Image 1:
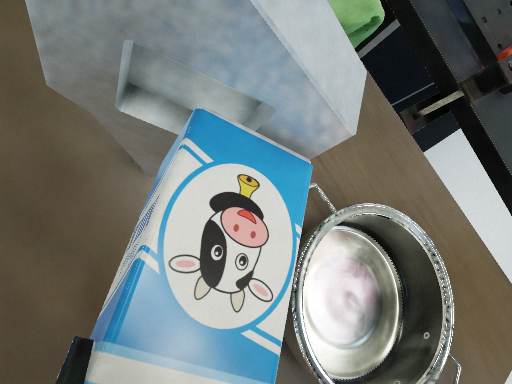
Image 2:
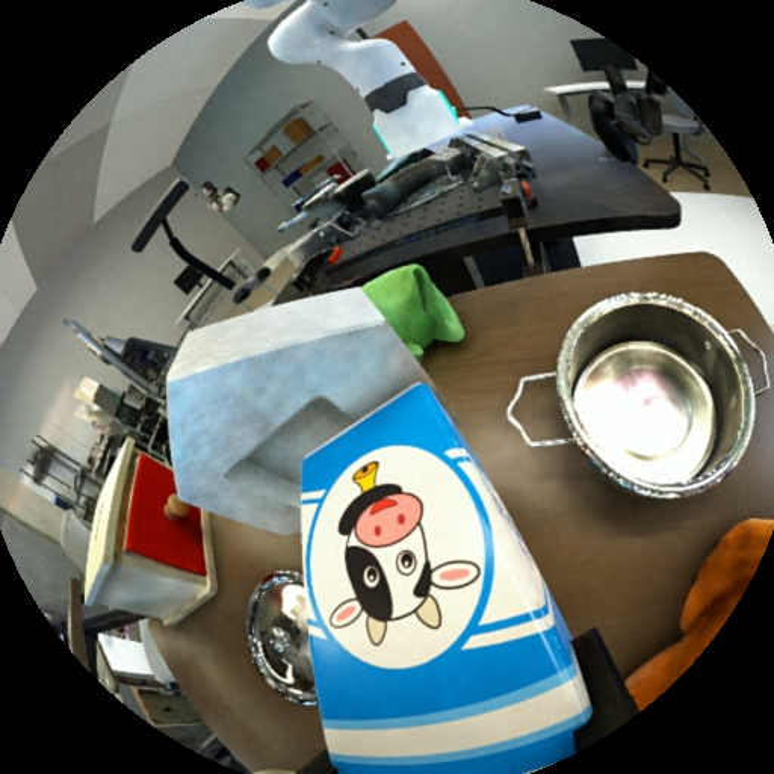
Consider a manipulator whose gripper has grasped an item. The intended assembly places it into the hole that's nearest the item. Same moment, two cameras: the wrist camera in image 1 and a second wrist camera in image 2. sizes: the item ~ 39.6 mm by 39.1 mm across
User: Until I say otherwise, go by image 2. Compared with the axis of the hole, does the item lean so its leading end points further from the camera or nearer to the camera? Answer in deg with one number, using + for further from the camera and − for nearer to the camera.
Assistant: 7
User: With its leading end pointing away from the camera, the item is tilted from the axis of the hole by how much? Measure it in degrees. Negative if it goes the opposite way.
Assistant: 7
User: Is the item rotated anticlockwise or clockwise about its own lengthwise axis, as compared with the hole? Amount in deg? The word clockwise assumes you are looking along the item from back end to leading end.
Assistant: clockwise, 1°
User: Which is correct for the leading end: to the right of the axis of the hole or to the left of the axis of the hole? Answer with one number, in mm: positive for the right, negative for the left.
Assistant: 23
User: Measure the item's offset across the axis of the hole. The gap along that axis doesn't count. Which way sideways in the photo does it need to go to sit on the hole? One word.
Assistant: left
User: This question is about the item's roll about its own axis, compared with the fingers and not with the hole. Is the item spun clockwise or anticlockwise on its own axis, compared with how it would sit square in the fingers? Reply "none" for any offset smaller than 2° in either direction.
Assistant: none
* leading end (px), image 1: (234, 158)
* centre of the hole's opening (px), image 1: (187, 109)
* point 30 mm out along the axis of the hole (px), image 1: (153, 204)
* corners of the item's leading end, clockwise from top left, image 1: (199, 99), (315, 159), (257, 200), (164, 158)
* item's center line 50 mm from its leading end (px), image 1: (188, 310)
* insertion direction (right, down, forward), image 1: [0.24, -0.92, 0.32]
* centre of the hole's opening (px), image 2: (315, 468)
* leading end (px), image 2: (394, 457)
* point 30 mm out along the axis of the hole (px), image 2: (340, 565)
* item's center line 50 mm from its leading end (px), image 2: (451, 631)
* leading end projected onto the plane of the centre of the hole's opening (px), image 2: (389, 446)
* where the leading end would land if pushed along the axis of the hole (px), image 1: (237, 147)
